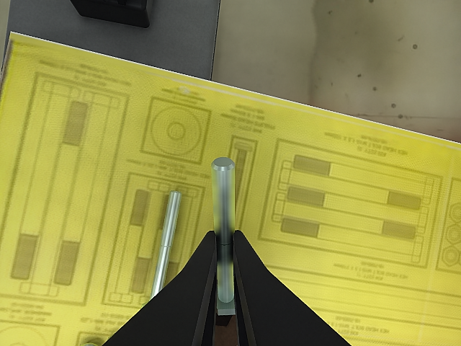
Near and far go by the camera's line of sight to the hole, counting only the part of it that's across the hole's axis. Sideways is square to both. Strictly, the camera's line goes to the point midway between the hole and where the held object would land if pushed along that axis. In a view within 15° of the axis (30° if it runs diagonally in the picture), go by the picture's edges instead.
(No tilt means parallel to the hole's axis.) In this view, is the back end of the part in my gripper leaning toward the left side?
Yes
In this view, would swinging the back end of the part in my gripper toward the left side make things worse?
Yes
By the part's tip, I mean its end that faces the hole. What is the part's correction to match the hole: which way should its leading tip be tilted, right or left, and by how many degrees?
Left, 14 degrees
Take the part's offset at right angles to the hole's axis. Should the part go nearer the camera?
No
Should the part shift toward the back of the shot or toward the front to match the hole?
Toward the back
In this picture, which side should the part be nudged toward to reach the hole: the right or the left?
It should be nudged toward the left.
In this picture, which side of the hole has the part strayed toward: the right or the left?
It has strayed toward the right.
